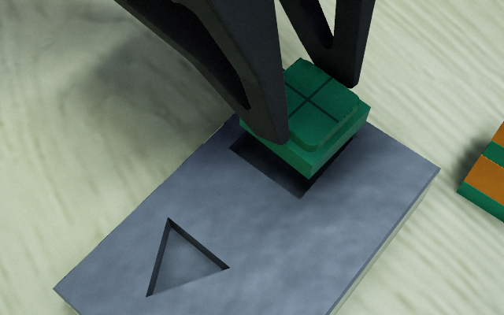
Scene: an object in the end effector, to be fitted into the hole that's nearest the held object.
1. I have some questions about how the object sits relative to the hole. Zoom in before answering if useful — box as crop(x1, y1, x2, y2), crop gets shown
crop(150, 0, 390, 240)
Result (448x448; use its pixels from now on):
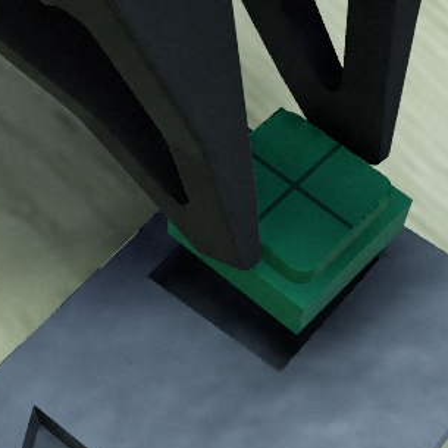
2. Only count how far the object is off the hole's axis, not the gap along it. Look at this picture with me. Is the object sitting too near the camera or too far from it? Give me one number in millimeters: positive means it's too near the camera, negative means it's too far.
-2.9 mm
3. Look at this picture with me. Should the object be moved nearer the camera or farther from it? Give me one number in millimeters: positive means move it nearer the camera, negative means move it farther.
+2.9 mm
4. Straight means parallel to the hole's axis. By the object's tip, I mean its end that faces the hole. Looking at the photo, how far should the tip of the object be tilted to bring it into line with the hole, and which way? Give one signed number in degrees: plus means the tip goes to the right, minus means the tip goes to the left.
2°
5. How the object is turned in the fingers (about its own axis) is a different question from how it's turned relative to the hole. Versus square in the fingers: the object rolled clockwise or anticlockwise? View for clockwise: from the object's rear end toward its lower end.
anticlockwise
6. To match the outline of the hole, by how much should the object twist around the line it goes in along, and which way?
Anticlockwise, 3°.
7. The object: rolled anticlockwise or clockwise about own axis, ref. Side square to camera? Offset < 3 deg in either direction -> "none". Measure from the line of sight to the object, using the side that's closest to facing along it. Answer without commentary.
clockwise
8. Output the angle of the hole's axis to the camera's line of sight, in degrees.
32 deg
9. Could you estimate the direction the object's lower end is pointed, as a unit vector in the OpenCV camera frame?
[-0.03, 0.50, 0.86]
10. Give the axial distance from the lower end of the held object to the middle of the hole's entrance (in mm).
9.2 mm
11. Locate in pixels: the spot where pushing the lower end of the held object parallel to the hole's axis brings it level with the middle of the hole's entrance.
(282, 257)
